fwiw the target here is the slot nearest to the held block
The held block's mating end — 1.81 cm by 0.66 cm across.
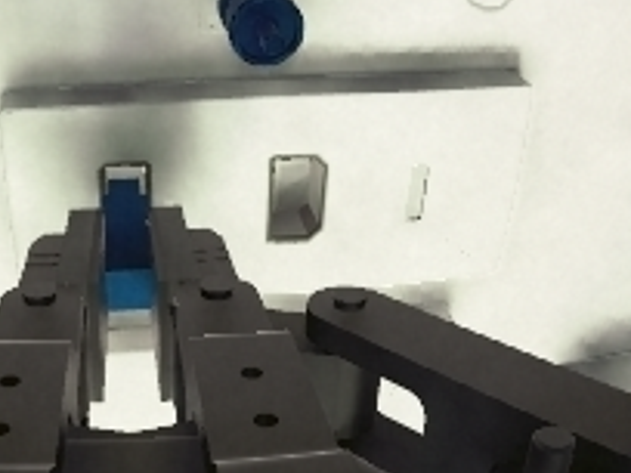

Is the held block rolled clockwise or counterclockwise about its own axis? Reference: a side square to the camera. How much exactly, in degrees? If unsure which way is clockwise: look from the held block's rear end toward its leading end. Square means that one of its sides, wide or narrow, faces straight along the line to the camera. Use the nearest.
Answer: 2 degrees counterclockwise
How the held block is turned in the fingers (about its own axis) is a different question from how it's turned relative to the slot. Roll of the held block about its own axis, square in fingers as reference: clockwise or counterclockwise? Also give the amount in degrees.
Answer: 3 degrees counterclockwise
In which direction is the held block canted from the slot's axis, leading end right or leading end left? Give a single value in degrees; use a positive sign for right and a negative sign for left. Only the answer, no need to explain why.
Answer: 0
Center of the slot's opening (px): (127, 208)
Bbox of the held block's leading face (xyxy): [108, 176, 145, 249]
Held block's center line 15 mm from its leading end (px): (129, 255)
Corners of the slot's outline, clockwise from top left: (104, 167), (145, 165), (148, 246), (109, 248)
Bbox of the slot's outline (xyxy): [104, 165, 148, 248]
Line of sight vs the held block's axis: 33 degrees
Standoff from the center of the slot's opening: 0.002 m
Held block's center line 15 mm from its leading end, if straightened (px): (129, 253)
